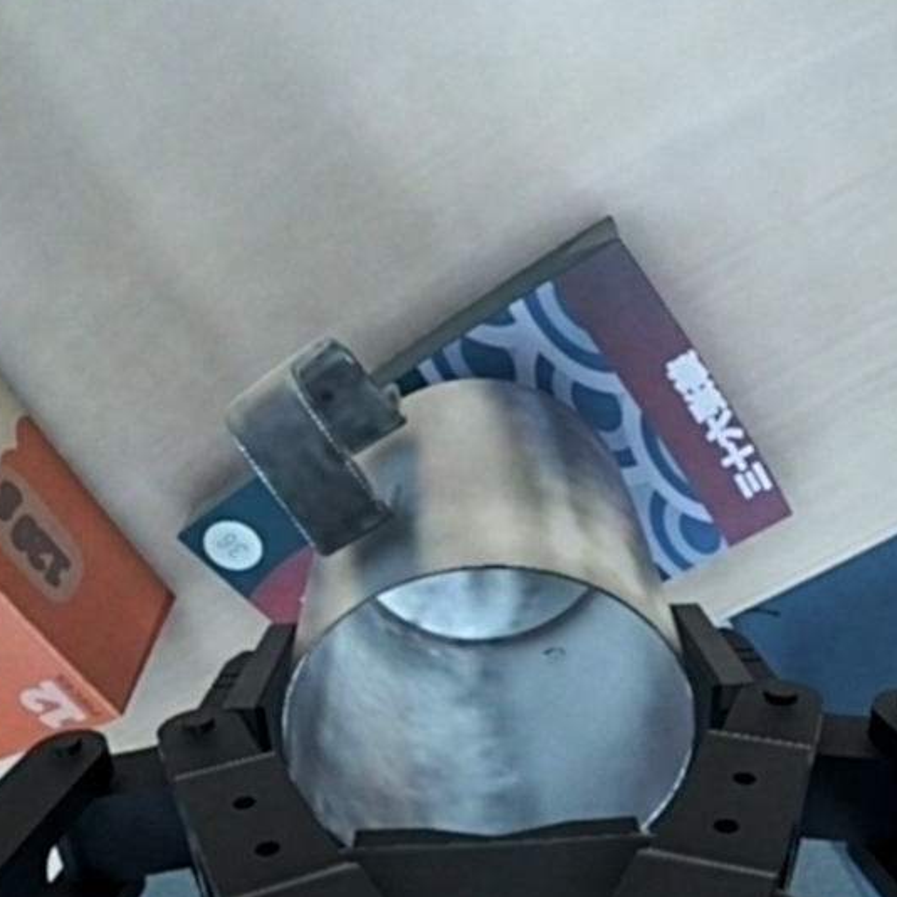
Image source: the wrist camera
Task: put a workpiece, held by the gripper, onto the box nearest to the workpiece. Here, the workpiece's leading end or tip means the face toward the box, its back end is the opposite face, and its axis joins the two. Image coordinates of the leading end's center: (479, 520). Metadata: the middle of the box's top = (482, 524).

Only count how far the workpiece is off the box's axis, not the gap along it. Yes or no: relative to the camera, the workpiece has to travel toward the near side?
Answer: No
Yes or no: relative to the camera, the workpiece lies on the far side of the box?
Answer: No
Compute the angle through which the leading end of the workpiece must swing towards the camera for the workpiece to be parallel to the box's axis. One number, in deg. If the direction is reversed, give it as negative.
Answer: 11.0
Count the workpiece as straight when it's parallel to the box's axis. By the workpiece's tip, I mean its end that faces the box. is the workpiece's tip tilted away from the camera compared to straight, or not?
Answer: yes
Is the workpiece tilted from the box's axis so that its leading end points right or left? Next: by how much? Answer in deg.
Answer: Left, 0.9°
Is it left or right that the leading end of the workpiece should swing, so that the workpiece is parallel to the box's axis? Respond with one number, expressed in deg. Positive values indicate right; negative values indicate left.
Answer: 0.9
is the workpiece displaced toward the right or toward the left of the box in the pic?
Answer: toward the left
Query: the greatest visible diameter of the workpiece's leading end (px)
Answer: 293 px
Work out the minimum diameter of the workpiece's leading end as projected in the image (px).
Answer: 265 px
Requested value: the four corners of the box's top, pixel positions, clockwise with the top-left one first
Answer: (173, 538), (626, 229), (794, 516), (385, 722)
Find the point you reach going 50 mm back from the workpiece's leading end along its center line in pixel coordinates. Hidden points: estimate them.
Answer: (484, 638)
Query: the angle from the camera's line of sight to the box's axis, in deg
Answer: 35.9°
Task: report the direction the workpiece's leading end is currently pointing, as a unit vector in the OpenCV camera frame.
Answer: [0.00, -0.50, 0.87]
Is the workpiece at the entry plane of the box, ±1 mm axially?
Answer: No
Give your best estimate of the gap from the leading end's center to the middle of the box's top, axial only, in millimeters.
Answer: 24.9 mm
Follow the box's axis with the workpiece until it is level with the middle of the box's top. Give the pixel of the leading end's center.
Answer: (478, 463)
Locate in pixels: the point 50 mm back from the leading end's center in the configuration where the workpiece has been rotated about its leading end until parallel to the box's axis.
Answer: (480, 679)
